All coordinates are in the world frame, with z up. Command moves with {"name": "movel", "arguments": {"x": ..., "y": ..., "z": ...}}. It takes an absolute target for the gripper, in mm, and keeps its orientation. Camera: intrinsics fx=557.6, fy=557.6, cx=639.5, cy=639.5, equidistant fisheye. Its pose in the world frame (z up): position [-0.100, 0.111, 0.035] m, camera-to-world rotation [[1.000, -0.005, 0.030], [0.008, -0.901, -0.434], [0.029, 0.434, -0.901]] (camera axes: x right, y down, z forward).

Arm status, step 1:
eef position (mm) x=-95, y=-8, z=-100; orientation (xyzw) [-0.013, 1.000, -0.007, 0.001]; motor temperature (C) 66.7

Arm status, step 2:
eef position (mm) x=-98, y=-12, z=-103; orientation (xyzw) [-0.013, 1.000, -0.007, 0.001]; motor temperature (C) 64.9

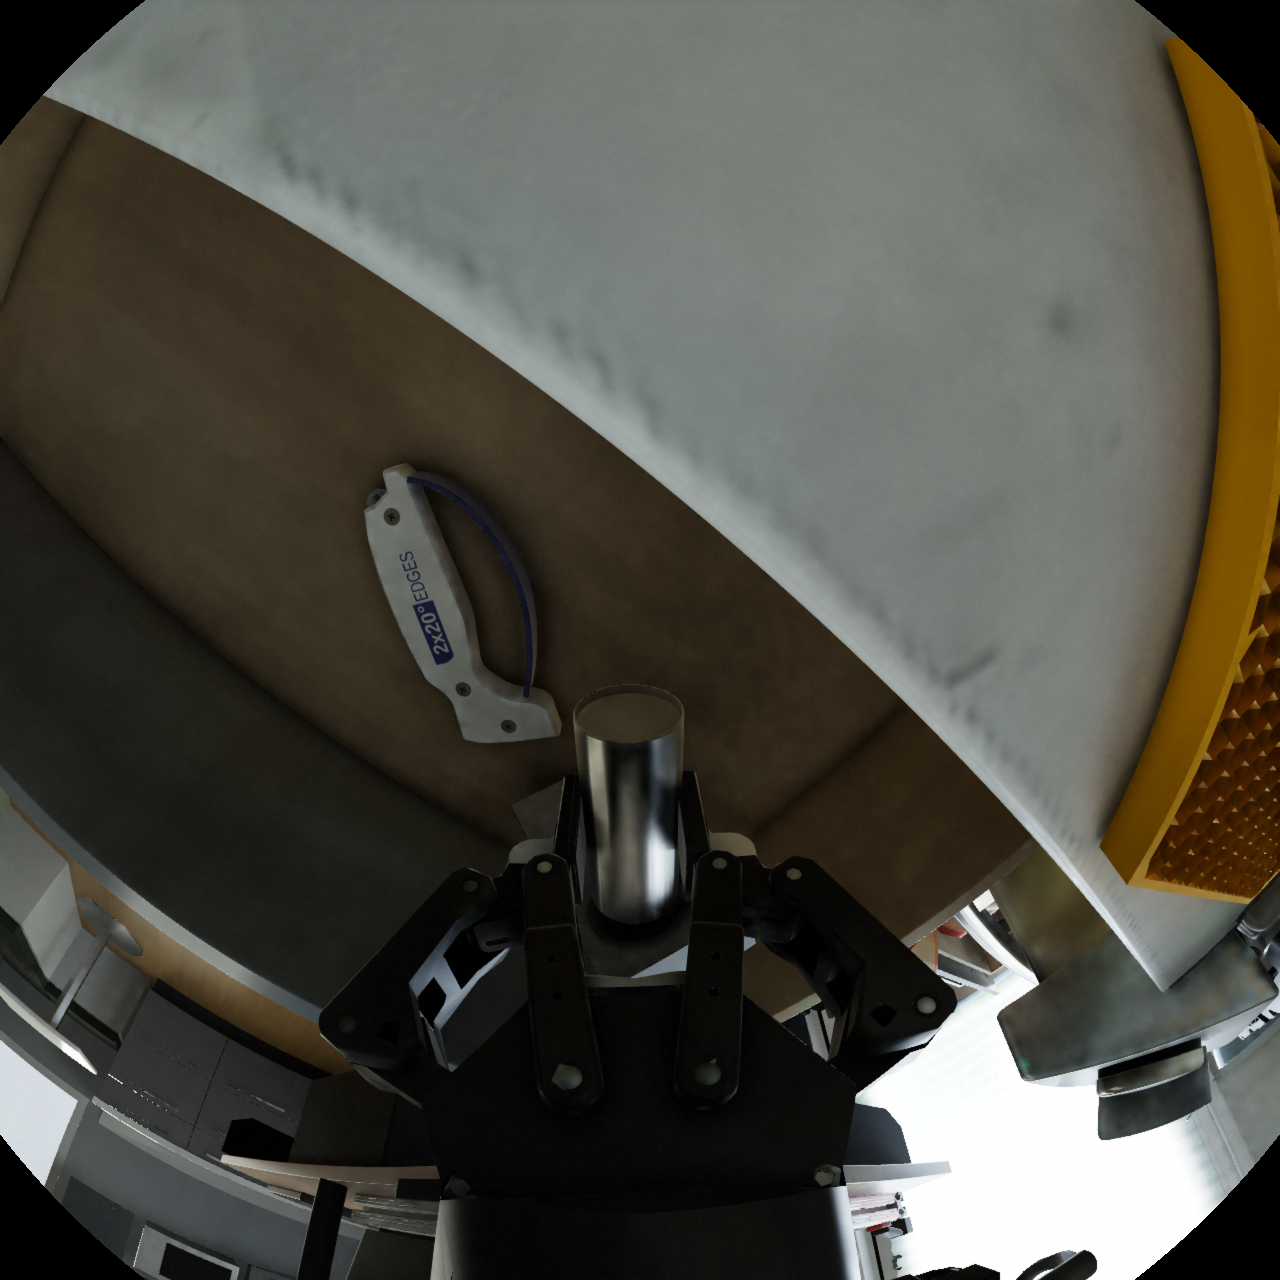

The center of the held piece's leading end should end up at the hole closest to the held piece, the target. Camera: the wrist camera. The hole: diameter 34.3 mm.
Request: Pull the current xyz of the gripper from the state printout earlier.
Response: x=-98, y=-12, z=-103
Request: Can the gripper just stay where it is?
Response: {"name": "movel", "arguments": {"x": -98, "y": -12, "z": -103}}
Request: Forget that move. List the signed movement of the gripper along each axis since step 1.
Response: x=-3, y=-4, z=-3
